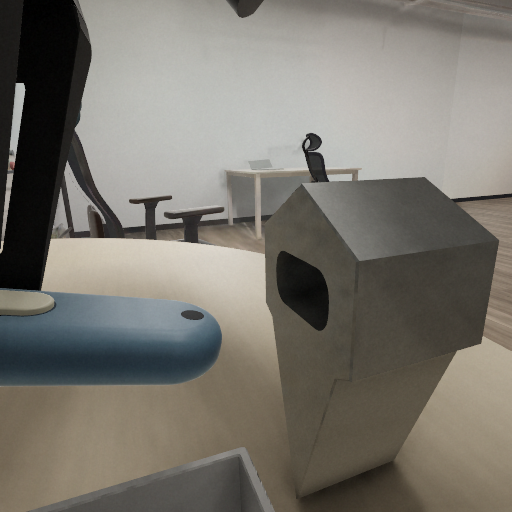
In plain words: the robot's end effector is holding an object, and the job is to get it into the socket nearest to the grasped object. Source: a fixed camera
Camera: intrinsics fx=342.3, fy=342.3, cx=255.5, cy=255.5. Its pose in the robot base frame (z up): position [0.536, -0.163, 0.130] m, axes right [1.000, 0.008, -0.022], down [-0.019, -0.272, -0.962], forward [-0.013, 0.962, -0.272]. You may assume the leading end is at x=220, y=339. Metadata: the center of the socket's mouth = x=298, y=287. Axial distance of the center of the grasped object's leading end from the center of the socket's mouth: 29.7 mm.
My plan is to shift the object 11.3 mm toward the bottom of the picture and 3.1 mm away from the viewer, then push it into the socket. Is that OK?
No. That move goes the wrong way. Swing the object's rear end 13° toward the bottom of the picture, pivoting on its leading end. Shift the object 11.3 mm toward the top of the picture and 3.1 mm away from the viewer. Then push it straight in.

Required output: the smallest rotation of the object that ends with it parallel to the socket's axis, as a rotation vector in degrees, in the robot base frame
[4, -11, 6]

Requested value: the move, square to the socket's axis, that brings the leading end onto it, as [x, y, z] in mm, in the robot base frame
[-2.9, 7.3, 8.7]

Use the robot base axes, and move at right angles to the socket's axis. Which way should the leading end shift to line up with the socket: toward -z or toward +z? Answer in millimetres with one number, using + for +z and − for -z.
8.7

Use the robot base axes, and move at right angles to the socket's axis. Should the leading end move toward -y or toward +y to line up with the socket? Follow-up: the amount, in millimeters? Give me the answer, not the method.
7.3 mm +y
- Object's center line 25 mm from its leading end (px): x=128, y=336
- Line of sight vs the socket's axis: 64°
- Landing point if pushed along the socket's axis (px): x=310, y=321
